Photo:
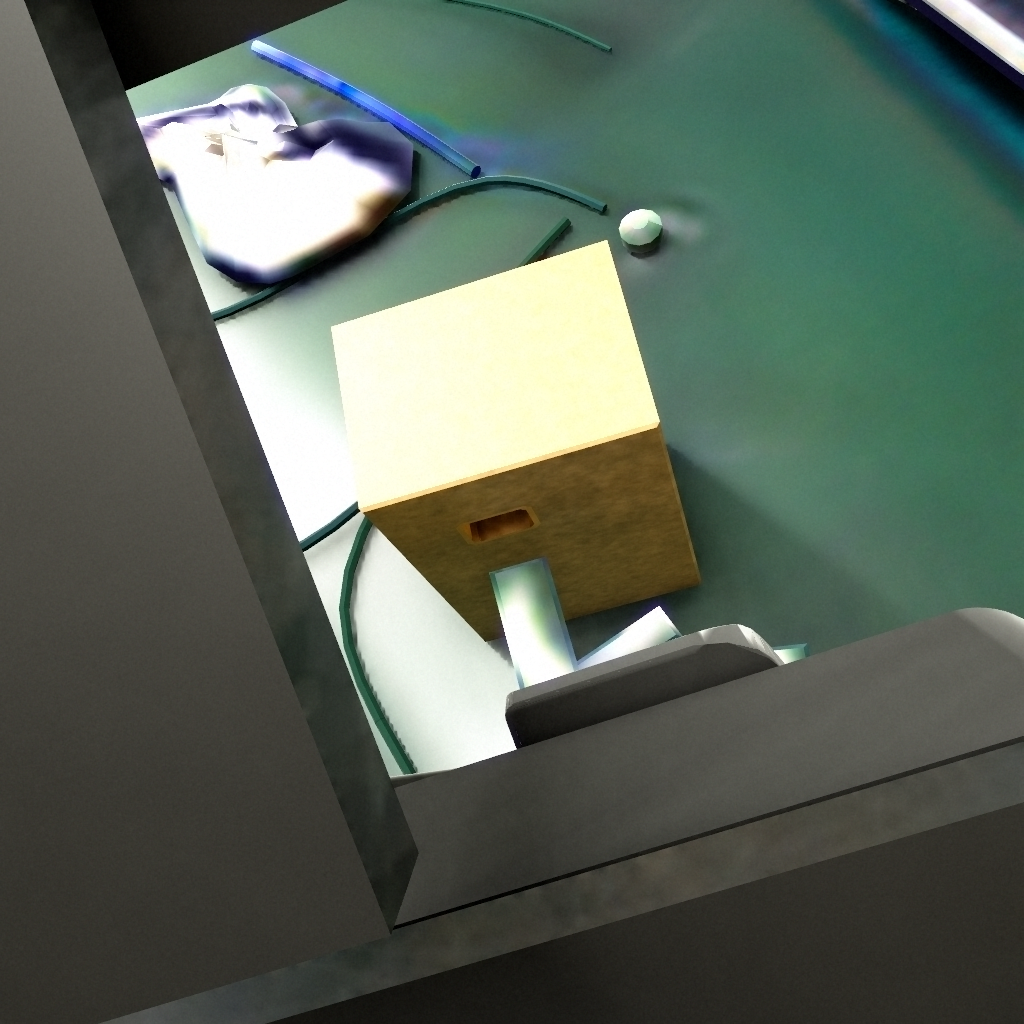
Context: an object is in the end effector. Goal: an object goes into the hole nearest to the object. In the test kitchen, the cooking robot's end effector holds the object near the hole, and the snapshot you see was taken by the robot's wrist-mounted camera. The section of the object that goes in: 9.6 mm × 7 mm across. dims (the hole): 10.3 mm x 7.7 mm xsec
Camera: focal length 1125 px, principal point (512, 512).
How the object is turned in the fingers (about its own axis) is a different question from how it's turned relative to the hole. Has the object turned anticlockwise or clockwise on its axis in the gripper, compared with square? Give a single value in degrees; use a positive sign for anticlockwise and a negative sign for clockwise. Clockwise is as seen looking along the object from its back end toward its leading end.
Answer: -7
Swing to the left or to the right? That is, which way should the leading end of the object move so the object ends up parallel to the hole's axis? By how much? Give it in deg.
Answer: 0 degrees
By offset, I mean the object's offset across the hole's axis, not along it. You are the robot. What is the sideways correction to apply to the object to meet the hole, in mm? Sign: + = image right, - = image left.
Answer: -1.7 mm
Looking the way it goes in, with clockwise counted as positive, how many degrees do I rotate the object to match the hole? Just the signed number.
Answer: -7
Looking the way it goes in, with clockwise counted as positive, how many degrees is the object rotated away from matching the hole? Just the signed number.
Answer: +7
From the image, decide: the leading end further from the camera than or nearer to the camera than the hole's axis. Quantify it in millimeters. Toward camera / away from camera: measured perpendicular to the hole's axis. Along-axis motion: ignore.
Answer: 0.5 mm further
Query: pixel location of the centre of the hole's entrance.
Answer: (499, 525)
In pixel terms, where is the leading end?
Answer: (519, 569)
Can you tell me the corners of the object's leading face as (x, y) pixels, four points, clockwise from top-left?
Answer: (487, 567), (546, 554), (550, 571), (493, 584)
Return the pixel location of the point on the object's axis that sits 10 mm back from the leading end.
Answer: (532, 629)
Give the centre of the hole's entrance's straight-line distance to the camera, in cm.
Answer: 17.6 cm
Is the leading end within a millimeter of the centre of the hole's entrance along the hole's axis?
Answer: no
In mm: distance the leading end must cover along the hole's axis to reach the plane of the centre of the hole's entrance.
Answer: 7.7 mm
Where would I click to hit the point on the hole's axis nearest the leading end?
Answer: (508, 570)
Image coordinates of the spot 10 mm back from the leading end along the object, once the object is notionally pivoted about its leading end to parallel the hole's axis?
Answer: (532, 630)
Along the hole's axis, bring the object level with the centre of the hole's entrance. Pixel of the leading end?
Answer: (510, 525)
